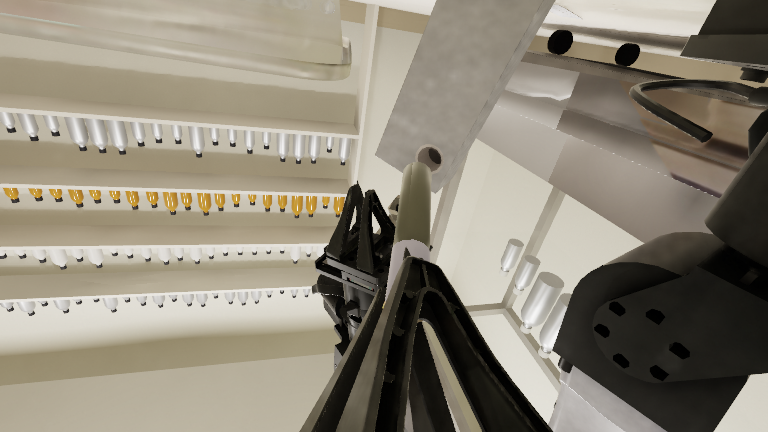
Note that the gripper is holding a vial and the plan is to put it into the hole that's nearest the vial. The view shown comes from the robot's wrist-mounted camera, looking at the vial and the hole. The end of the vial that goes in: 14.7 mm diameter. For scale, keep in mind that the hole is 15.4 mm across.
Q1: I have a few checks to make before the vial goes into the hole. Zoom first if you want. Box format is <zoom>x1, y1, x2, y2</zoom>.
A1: <zoom>320, 100, 490, 270</zoom>
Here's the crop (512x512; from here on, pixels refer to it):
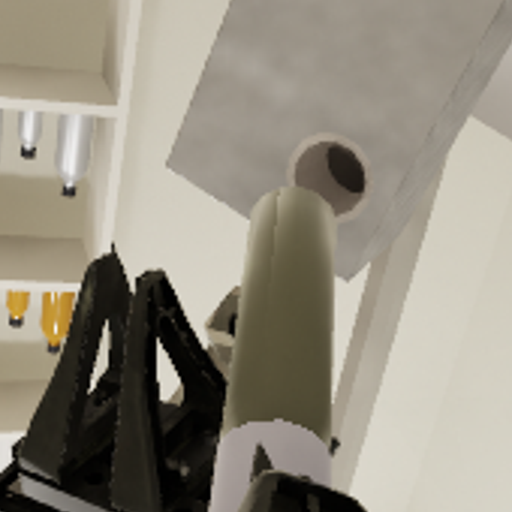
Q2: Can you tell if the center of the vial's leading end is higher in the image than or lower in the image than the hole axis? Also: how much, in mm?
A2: 2.8 mm higher
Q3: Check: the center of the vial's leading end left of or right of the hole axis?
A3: right
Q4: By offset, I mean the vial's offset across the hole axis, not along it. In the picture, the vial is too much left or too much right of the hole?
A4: Too much right
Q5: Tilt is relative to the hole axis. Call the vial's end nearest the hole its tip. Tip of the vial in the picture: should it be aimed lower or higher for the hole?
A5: lower
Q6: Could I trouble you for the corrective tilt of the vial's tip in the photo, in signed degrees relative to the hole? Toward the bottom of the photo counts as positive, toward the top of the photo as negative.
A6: +15°
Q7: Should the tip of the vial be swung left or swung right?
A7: It should be swung right.
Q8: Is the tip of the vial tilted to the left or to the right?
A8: The tip is tilted to the left.
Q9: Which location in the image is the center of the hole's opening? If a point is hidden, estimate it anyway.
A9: (329, 179)
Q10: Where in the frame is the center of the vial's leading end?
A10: (292, 220)
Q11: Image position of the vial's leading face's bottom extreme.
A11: (291, 256)
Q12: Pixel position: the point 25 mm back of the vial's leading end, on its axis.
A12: (285, 312)
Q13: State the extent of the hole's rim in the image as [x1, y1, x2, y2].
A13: [294, 141, 365, 215]
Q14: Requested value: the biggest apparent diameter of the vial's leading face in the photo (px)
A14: 87
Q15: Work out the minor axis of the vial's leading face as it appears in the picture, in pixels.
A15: 71
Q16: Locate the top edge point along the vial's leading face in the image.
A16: (294, 183)
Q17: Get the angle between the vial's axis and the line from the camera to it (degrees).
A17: 33
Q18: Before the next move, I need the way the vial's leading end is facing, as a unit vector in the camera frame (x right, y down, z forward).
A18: [0.12, -0.64, 0.76]
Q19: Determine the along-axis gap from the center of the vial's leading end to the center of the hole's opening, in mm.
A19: 35.5
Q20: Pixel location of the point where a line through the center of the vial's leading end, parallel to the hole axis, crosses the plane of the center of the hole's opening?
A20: (365, 170)
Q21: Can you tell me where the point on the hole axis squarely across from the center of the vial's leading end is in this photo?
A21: (252, 229)
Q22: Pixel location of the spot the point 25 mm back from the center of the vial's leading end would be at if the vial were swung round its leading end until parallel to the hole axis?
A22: (225, 267)
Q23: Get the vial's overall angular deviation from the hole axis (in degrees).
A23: 26
